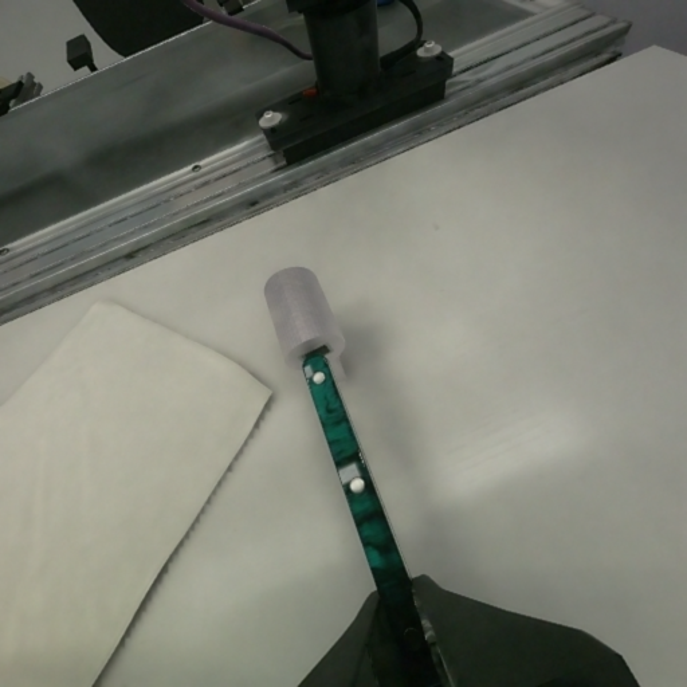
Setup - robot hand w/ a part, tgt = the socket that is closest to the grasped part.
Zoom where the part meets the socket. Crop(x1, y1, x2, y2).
crop(230, 330, 370, 470)
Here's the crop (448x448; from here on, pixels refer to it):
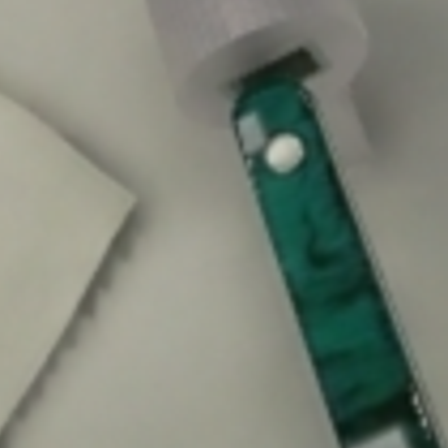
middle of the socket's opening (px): (276, 76)
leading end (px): (267, 86)
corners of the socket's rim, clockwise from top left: (225, 83), (304, 45), (323, 69), (249, 106)
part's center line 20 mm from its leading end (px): (311, 210)
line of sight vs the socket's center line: 62 deg
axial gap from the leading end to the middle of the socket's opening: 1.1 mm
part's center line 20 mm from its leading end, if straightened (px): (310, 206)
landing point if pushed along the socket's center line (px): (264, 80)
